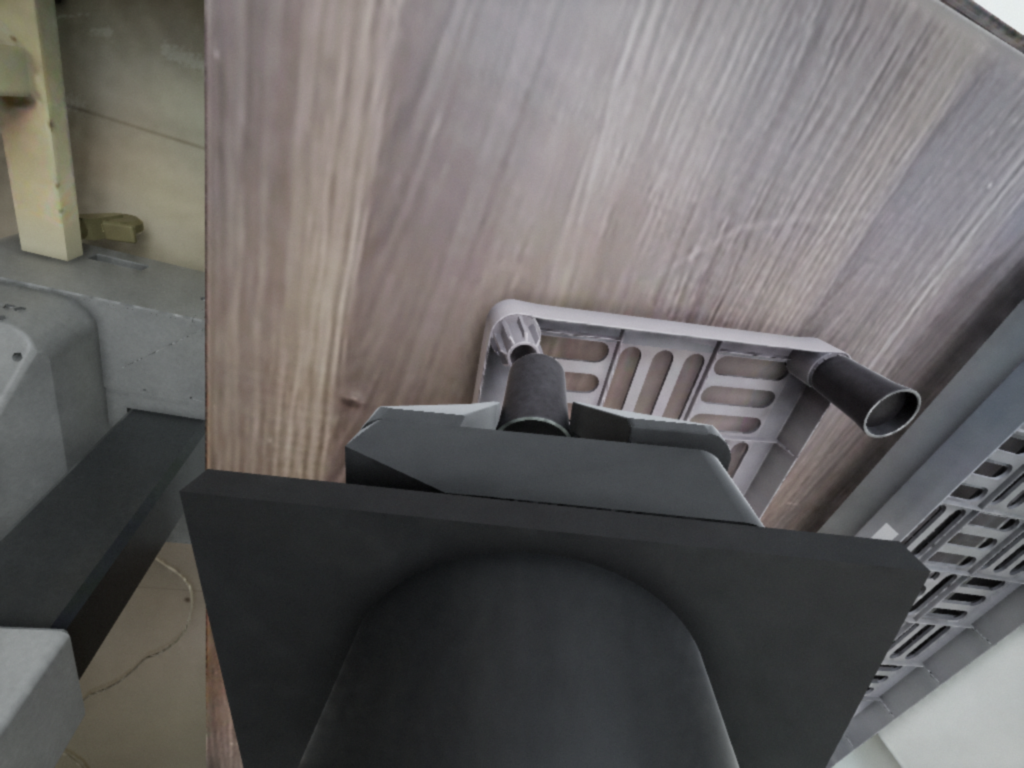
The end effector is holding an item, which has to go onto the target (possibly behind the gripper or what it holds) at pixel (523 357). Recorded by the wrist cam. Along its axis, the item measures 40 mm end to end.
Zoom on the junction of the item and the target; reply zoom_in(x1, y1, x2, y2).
zoom_in(450, 300, 610, 460)
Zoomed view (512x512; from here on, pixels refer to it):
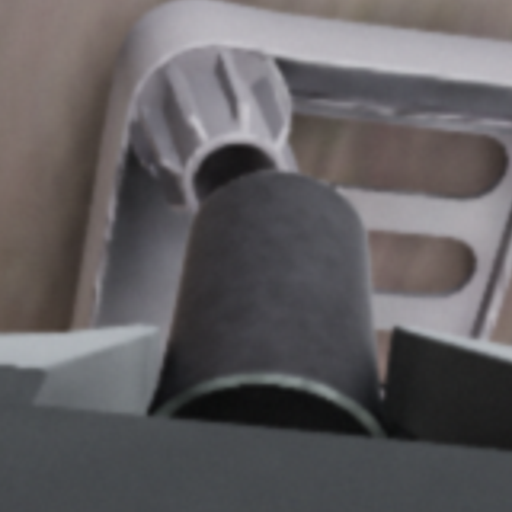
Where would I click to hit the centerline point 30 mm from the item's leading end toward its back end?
(268, 404)
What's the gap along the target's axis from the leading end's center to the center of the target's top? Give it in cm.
1.09 cm
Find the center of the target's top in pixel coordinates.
(236, 184)
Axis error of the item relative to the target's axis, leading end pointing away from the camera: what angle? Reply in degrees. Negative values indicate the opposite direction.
-4
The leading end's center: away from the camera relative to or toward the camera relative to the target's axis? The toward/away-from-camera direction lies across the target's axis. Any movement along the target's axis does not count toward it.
Away
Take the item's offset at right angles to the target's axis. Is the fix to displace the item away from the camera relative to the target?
No
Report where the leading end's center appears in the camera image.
(278, 238)
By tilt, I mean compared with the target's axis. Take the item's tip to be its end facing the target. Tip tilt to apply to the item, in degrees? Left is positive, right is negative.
+15°
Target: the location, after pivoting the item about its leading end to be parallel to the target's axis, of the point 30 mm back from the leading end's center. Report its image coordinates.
(330, 371)
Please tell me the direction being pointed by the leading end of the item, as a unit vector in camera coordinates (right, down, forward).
[0.08, -0.63, 0.77]
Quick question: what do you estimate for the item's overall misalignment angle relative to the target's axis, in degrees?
15°
